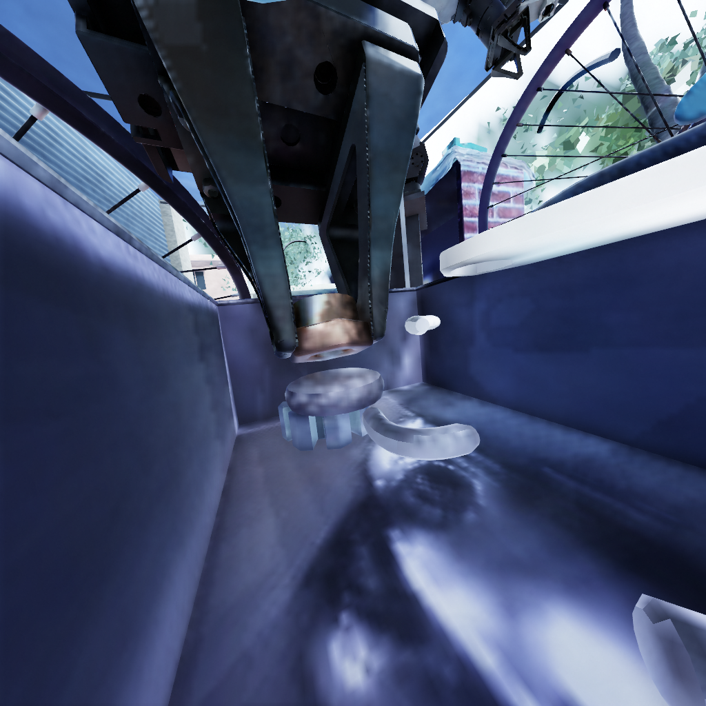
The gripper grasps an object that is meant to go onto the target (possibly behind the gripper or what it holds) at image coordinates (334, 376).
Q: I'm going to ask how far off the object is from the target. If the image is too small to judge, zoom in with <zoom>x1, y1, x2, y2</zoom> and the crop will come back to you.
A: <zoom>260, 280, 420, 440</zoom>
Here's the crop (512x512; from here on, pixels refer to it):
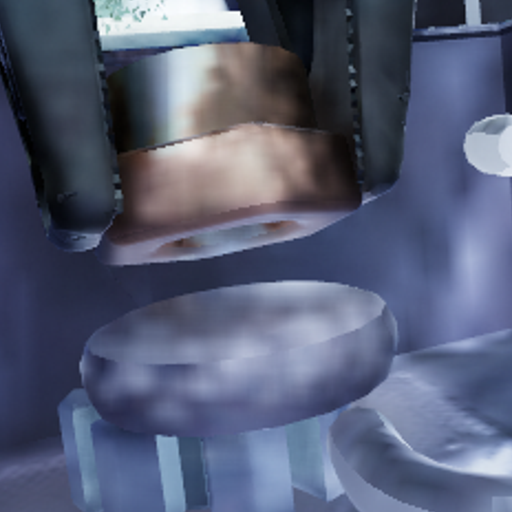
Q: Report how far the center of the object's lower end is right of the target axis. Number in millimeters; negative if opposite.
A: 0.0
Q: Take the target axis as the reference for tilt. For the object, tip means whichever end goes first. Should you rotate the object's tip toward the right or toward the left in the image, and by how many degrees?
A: Toward the left, 4°
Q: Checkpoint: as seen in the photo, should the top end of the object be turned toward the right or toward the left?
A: right
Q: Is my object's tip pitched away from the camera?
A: No.
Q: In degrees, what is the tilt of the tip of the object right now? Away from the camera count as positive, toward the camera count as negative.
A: -14°
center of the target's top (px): [238, 307]
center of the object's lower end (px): [229, 239]
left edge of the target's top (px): [86, 327]
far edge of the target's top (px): [234, 281]
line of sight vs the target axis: 78°
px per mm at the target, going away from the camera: 2.1
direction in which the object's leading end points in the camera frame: [0.20, 0.97, -0.12]
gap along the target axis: 7.1 mm
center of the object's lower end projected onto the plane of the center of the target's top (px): [237, 308]
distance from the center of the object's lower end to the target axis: 0.4 mm
